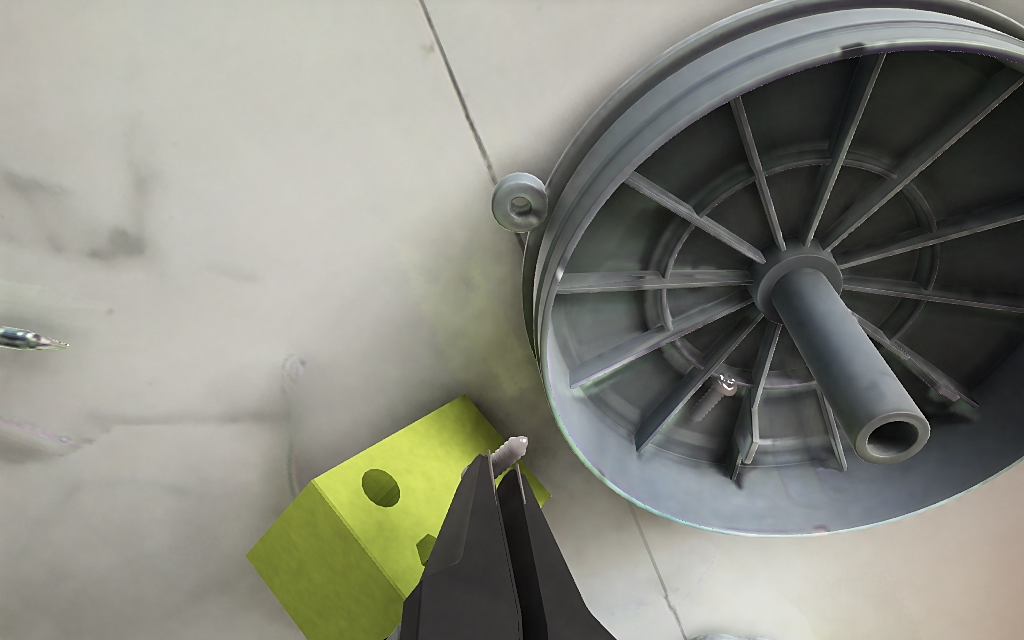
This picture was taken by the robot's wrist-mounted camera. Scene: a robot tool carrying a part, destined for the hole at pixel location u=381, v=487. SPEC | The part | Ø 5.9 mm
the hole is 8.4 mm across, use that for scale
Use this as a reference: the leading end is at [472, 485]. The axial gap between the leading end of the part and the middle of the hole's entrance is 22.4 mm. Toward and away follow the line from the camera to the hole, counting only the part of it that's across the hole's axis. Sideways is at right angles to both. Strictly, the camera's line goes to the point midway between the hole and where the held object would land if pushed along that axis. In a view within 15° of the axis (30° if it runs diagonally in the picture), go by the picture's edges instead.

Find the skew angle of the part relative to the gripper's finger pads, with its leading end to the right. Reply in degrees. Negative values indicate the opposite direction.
-5
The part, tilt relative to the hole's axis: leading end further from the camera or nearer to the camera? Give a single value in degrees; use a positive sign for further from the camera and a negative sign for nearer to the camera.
4
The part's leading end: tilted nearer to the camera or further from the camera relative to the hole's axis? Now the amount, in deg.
4 degrees further
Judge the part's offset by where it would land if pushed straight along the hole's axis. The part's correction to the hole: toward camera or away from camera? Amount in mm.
Away from camera, 7.5 mm.
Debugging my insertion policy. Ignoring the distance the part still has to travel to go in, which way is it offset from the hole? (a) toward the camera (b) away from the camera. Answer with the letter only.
a
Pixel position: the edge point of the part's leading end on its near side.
[463, 495]
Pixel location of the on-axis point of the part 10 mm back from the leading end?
[507, 454]
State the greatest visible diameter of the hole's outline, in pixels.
45
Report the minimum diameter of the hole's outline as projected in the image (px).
32
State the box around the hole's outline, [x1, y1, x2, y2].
[361, 468, 400, 507]
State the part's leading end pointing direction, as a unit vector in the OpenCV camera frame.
[-0.59, 0.61, 0.53]
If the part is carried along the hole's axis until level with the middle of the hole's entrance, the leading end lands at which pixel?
[400, 552]
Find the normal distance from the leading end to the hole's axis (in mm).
13.4
